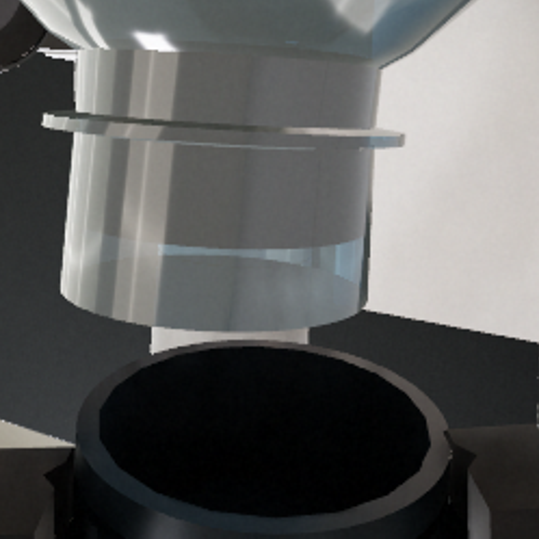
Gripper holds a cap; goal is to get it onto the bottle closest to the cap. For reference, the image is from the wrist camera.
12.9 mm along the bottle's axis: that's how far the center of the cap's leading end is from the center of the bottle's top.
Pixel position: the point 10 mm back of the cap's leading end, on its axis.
(259, 506)
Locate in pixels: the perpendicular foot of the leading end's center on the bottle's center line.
(207, 410)
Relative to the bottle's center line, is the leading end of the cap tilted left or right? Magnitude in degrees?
0°
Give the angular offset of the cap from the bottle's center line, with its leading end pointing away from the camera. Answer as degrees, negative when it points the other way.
-6
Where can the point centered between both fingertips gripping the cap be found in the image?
(262, 497)
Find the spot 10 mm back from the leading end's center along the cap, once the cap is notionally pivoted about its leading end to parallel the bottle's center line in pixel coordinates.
(259, 511)
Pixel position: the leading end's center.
(265, 412)
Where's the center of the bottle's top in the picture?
(216, 286)
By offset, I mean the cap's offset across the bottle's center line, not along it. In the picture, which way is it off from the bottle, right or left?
right
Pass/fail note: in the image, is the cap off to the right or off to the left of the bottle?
Off to the right
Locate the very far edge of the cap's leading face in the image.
(264, 338)
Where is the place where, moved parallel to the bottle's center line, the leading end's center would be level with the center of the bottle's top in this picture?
(272, 289)
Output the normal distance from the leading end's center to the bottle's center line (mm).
6 mm
